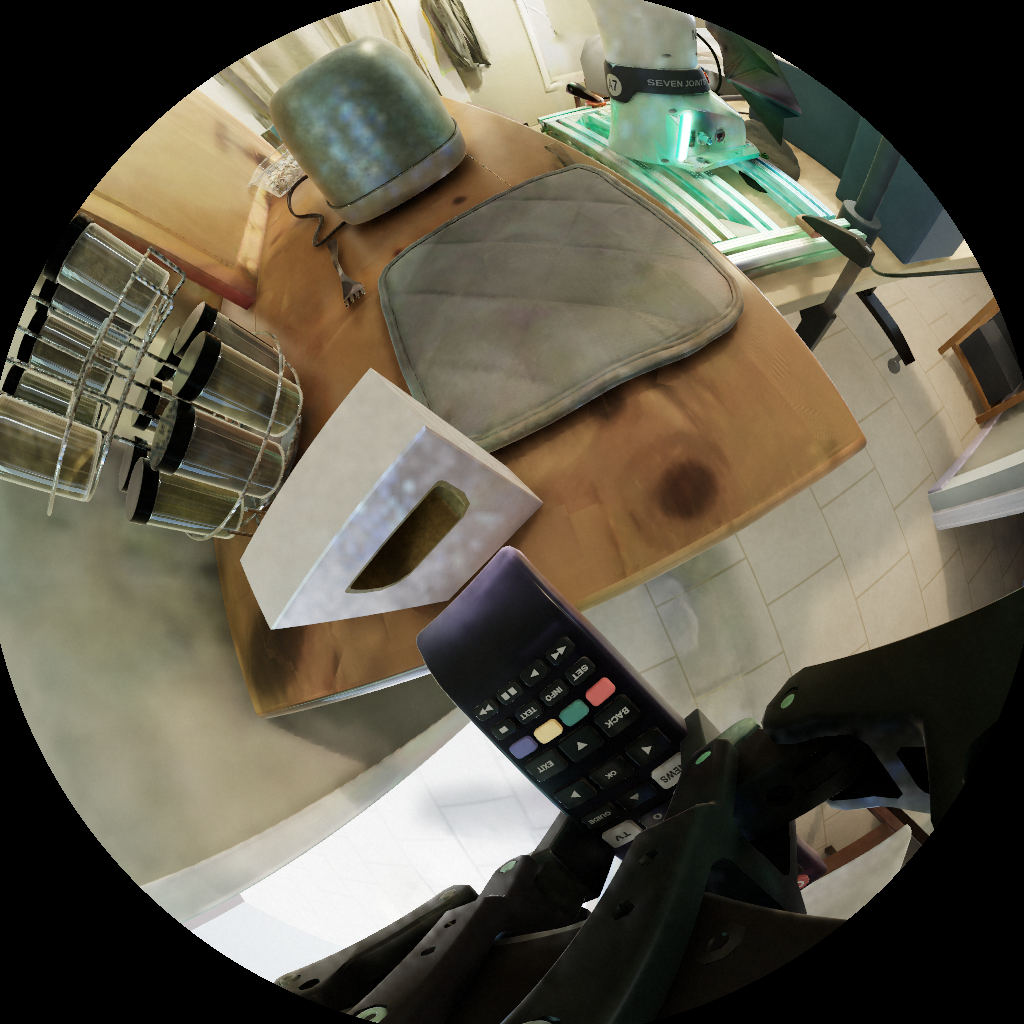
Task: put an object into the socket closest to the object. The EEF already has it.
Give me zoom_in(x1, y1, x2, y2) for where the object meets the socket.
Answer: zoom_in(270, 380, 840, 950)
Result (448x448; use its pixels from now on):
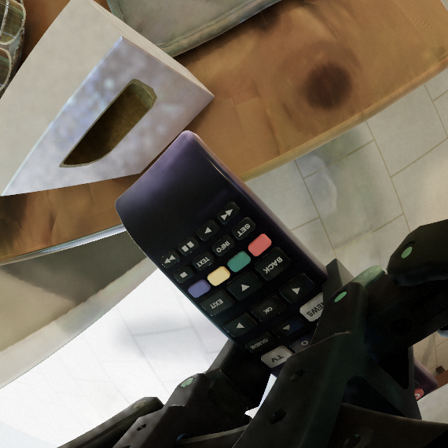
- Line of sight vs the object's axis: 77°
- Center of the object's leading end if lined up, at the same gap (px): (145, 170)
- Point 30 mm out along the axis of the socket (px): (158, 185)
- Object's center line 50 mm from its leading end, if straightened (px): (239, 261)
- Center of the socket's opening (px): (112, 129)
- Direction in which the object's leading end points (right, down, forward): [-0.66, -0.69, 0.30]
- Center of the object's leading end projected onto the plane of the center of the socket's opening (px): (120, 125)

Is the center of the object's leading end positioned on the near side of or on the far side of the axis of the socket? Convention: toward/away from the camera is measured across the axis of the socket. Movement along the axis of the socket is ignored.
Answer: Far side

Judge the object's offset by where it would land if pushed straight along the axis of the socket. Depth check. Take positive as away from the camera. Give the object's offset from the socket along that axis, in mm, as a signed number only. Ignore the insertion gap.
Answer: +2.1
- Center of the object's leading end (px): (152, 165)
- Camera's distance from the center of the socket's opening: 11.8 cm
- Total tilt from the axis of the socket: 0°
